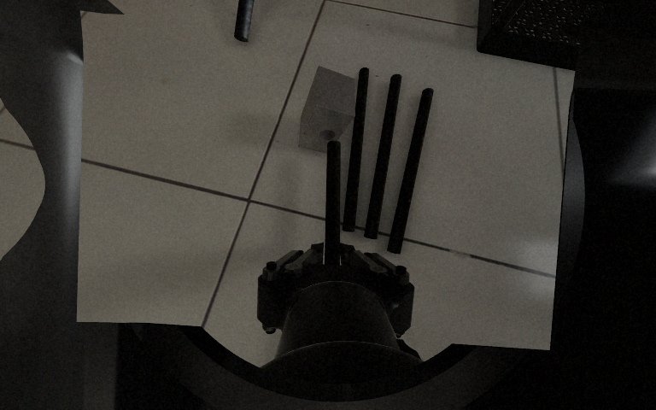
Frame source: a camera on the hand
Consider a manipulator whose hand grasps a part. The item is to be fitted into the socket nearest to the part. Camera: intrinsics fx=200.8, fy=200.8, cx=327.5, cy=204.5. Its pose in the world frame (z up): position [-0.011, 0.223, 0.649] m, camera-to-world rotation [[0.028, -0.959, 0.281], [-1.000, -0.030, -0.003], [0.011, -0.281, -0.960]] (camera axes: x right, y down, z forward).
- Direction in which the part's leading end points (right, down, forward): [0.02, -0.96, 0.27]
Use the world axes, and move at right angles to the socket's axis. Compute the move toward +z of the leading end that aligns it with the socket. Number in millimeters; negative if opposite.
-0.3
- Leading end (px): (334, 144)
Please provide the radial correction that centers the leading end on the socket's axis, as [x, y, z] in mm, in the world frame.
[0.0, 9.3, -0.3]
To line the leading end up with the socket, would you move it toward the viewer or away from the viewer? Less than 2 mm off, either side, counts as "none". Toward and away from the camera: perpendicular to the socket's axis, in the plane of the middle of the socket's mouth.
none
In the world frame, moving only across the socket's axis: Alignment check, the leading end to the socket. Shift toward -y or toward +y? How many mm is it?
9.3 mm +y
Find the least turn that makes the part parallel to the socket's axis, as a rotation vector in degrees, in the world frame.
[0, 1, 0]
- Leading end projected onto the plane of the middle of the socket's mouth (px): (334, 135)
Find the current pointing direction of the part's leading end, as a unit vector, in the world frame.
[1.00, 0.01, 0.01]
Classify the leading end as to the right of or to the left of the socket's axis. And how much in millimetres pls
9.3 mm right
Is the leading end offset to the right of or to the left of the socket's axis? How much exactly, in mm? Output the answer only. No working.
9.3 mm right
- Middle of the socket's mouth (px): (327, 135)
